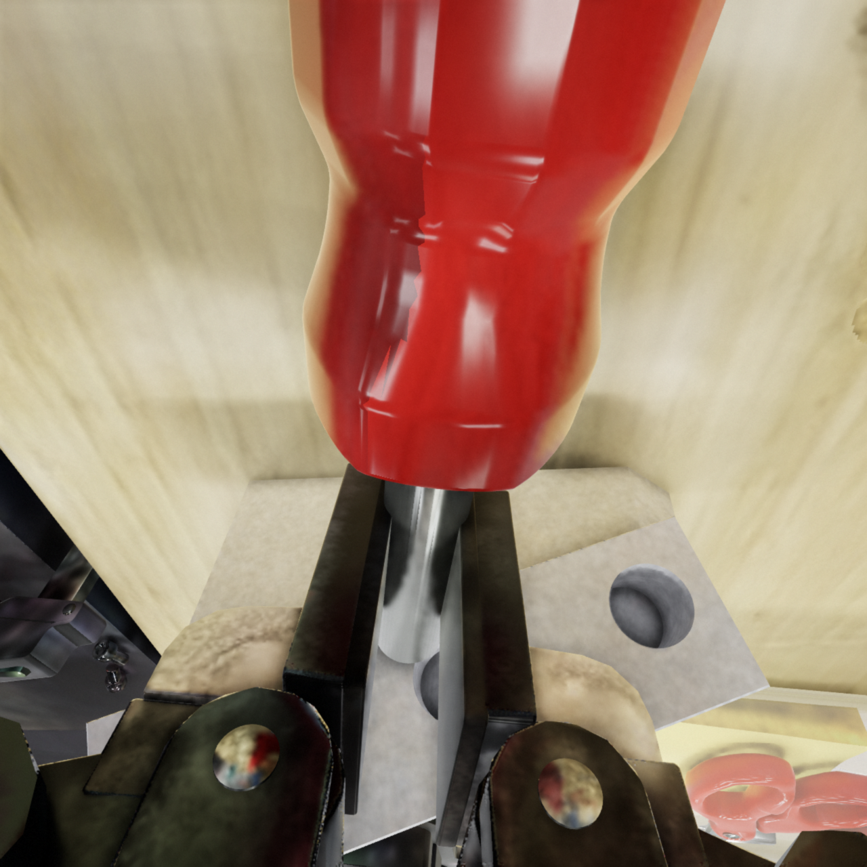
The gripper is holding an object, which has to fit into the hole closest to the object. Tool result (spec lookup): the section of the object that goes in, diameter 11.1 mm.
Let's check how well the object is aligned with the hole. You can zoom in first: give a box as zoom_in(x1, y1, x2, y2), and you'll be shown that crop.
zoom_in(270, 440, 640, 810)
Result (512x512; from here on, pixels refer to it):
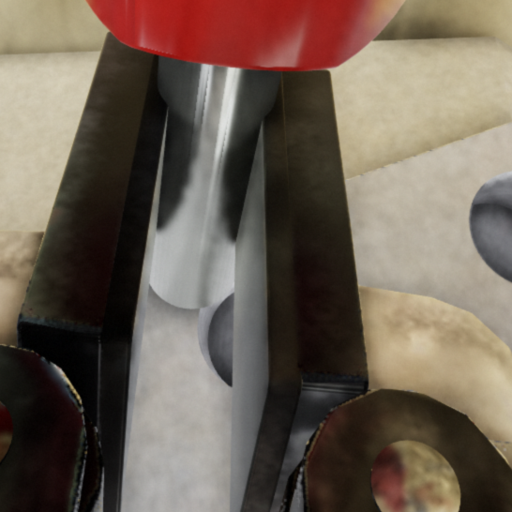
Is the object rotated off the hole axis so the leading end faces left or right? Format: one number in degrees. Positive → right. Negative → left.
-8
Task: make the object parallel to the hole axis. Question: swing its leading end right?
yes
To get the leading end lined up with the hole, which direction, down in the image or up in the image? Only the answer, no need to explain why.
down
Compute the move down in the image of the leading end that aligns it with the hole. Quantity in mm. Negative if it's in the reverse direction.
6.6
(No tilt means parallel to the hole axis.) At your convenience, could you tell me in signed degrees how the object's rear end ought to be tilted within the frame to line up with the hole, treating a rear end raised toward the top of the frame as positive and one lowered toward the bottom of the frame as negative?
-19°
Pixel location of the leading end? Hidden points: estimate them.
x=190, y=266
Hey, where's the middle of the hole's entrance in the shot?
x=256, y=327
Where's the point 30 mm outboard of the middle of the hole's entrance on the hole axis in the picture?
x=251, y=293
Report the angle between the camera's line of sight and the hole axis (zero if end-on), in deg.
5
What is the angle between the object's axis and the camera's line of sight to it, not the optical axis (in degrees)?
28
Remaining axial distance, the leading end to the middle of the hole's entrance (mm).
Hard to tell when looking along the axis: probably 0 to 8 mm. A look from the side would help.
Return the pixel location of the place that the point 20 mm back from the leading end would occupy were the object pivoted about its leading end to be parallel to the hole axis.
x=173, y=233
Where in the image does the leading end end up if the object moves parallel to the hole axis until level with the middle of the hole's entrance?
x=192, y=270
